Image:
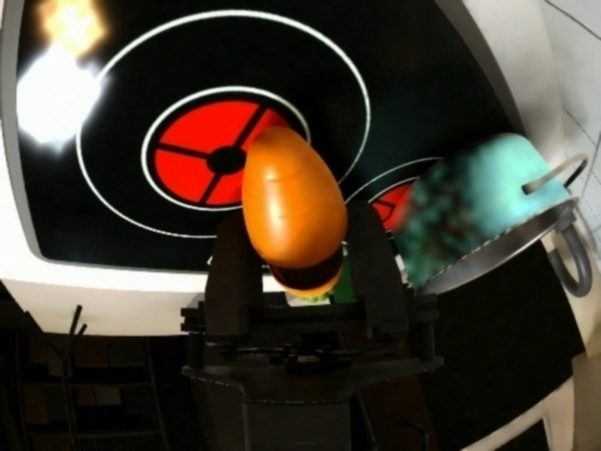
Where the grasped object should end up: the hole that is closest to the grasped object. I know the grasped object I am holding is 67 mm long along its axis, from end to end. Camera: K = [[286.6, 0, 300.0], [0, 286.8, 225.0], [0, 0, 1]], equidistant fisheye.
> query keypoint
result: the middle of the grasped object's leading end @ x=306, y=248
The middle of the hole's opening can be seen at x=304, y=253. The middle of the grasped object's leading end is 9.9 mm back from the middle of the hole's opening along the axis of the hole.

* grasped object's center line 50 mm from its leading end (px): x=284, y=175
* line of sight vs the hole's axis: 23 deg
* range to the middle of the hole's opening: 13.8 cm
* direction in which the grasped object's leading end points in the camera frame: [0.15, 0.51, 0.85]
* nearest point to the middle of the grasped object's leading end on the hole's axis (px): x=301, y=245
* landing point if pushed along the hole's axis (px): x=309, y=256
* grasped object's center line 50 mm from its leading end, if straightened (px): x=282, y=183
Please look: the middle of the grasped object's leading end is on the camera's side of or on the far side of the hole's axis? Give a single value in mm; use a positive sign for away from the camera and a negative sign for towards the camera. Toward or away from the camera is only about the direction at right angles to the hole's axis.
-2
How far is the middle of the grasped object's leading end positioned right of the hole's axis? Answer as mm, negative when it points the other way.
+2
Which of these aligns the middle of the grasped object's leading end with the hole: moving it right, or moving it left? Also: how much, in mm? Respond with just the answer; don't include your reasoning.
left, 2 mm
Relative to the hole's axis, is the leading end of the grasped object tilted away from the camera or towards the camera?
towards
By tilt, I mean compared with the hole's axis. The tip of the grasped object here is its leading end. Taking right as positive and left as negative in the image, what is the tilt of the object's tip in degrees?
-2°
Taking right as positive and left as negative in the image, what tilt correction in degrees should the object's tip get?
2°
